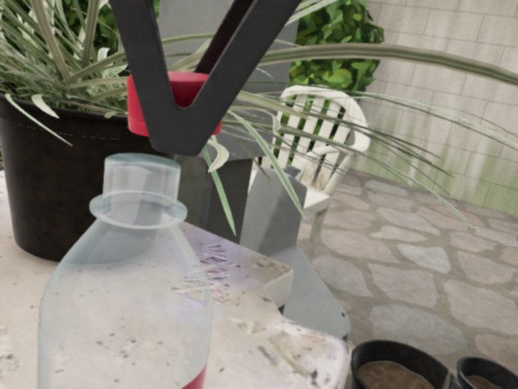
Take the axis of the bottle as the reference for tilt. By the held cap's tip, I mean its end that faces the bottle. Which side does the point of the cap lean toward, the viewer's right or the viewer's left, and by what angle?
The viewer's right, 6.7°

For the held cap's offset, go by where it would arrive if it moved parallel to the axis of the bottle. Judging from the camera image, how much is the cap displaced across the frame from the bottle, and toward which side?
10 mm toward the right

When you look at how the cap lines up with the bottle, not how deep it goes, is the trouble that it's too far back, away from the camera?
Yes
